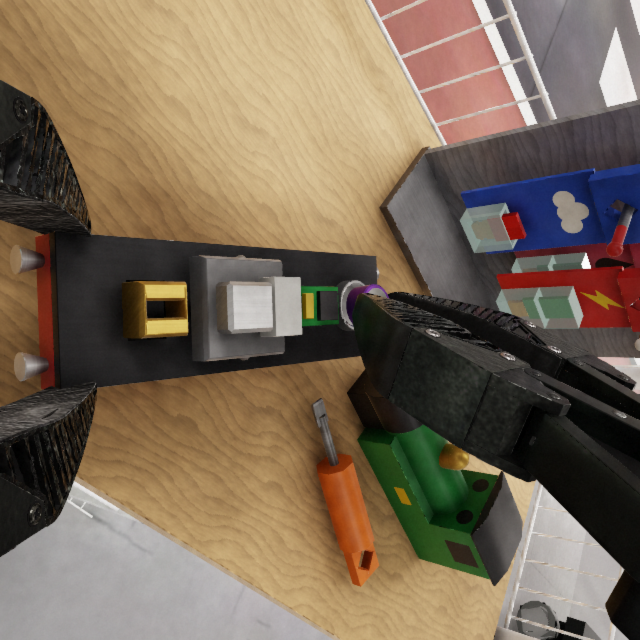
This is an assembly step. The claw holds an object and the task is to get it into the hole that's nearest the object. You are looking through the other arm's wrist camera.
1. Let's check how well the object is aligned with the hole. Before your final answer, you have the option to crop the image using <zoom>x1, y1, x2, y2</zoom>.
<zoom>290, 250, 420, 380</zoom>
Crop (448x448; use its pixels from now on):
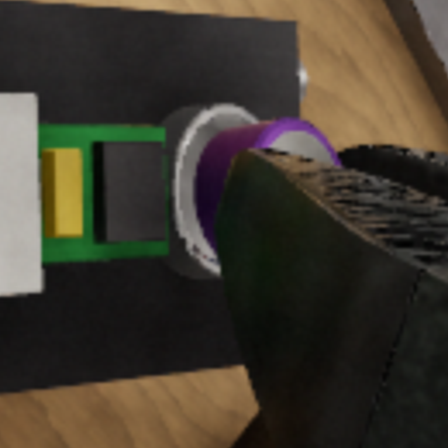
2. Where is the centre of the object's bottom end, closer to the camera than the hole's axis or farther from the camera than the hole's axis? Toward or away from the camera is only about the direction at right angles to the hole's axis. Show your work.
Leading end at [240, 199], hole at [229, 190]
Gap along the axis ≈ 11.5 mm
Pushed straight in, it lands at [170, 202]
Its miss has a component of 59.9 px closer to the camera
Scale that way ≈ 4.92 px/mm
Offset = 59.9 / 4.92 = 12.2 mm
=> Closer
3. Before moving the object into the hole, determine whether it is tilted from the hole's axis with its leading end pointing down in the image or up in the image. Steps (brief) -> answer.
Leading end at [240, 199]
10 mm back along its center line: [301, 190]
If it were straight, that would be at [305, 197]
The difference has a component of 6.9 px up in the image
At about 8.31 px/mm, that's 6.9 / 8.31 = 0.8 mm
Its back end leans asin(0.8 / 10) = 5° that way, so its leading end points down in the image
=> Down
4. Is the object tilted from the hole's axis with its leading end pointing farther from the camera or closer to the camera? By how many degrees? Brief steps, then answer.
If it were straight, the object would be seen about 52° from end-on
It's seen about 48° from end-on
Its back end leans 52 - 48 = 4° closer to the camera, so its leading end points farther from the camera
=> Farther, 4°
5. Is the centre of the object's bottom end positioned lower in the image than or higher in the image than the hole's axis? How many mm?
Lower, 1.2 mm
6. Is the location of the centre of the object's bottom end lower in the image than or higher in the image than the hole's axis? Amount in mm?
Lower, 1.2 mm
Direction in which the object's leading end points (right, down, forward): [-0.69, 0.09, 0.72]
